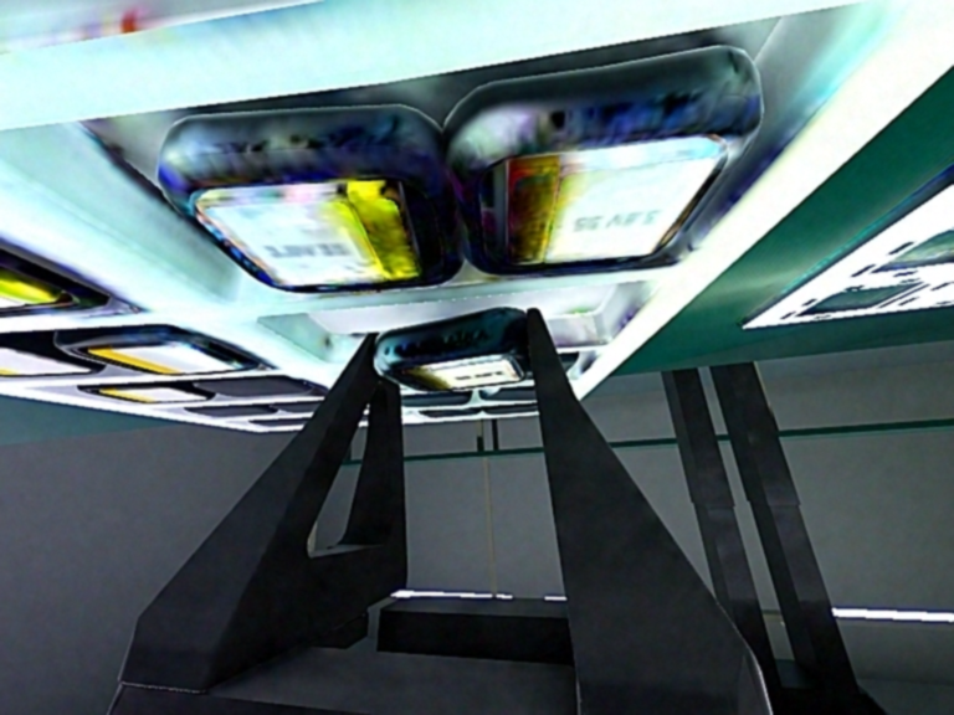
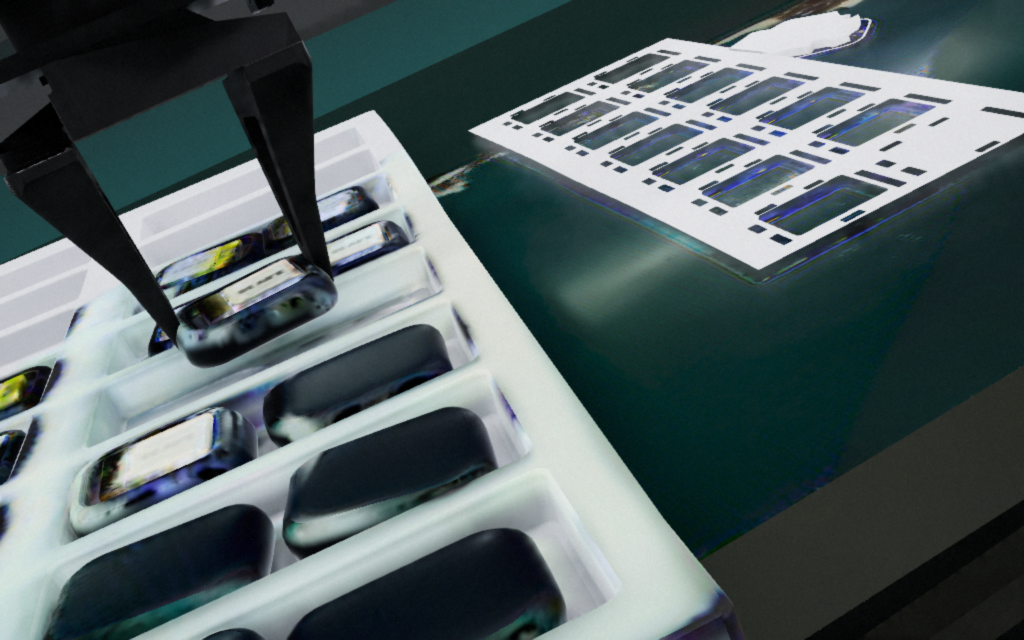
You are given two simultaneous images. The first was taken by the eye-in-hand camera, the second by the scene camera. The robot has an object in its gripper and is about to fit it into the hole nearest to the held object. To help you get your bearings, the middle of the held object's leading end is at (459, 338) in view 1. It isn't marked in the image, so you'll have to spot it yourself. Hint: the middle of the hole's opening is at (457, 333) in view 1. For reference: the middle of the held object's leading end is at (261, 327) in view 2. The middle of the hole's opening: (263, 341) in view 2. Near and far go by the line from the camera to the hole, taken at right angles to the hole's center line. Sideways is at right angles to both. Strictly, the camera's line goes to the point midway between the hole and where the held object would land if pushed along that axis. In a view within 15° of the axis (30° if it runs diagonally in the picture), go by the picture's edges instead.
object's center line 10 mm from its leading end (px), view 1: (460, 366)
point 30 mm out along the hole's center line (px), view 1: (460, 420)
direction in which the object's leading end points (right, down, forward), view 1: [-0.05, -0.94, 0.32]
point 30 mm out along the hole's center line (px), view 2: (222, 258)
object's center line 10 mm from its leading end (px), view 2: (248, 300)
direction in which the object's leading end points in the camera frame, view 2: [0.34, 0.86, 0.38]
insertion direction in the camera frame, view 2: [0.34, 0.85, 0.39]
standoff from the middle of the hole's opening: 3 mm
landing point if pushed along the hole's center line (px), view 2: (265, 336)
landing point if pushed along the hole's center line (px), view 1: (458, 329)
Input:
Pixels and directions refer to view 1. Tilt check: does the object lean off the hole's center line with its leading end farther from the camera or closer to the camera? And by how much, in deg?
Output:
1° farther
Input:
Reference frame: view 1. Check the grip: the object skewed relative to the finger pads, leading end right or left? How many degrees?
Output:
0°
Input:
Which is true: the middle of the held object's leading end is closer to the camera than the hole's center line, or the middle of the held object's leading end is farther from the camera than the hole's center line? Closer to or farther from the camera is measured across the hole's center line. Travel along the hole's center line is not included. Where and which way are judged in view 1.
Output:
closer
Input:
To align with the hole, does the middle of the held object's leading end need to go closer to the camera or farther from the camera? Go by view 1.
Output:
farther
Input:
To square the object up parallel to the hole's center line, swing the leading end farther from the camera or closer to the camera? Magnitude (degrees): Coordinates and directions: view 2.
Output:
1° farther
